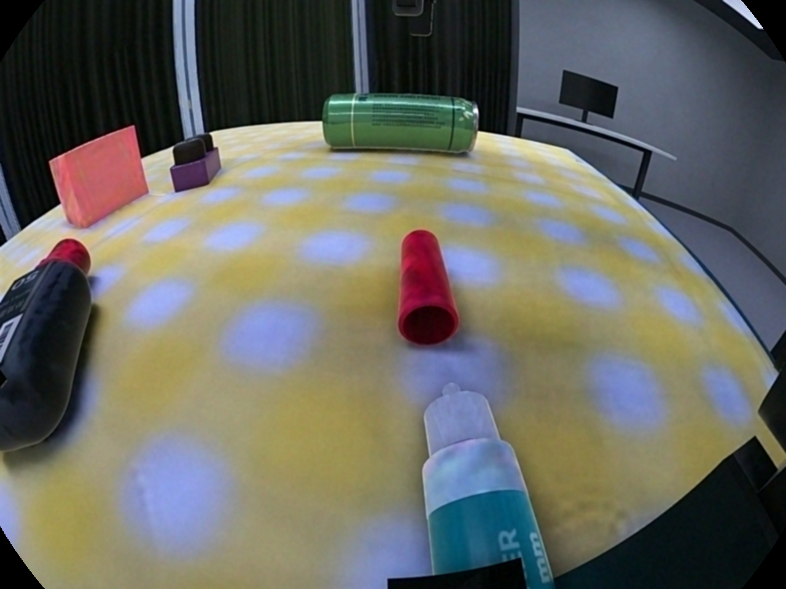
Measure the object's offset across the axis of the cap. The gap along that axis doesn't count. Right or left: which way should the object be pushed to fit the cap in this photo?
It should be pushed to the left.
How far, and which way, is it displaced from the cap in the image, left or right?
3.2 mm right
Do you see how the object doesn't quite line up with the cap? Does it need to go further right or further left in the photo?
It needs to go further left.
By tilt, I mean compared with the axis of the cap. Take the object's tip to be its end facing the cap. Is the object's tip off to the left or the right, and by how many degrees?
The left, 5°
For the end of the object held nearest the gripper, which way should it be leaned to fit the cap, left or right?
left
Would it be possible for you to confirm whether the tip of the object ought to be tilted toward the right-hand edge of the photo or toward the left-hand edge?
It ought to be tilted toward the right-hand edge.
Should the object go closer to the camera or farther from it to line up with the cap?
Farther
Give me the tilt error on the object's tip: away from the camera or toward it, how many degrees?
Away from the camera, 7°
